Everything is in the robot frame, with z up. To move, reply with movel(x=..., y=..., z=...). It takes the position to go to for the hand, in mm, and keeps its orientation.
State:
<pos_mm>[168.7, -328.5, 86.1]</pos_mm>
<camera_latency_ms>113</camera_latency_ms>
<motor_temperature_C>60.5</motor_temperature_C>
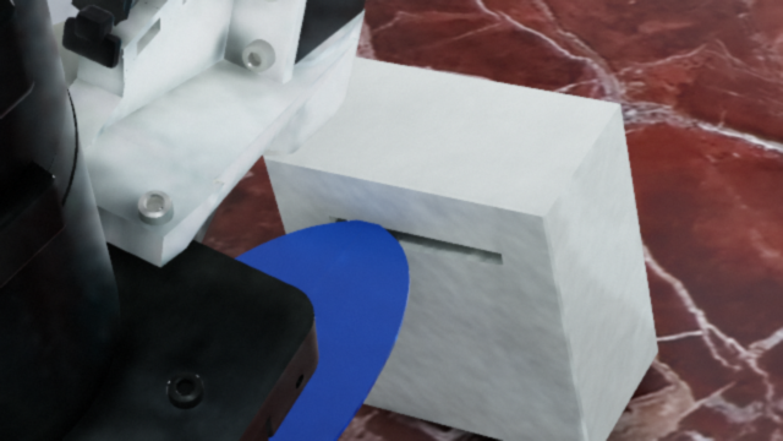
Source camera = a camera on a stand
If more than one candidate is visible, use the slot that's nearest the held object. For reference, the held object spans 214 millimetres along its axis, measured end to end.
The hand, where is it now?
[168.7, -328.5, 86.1]
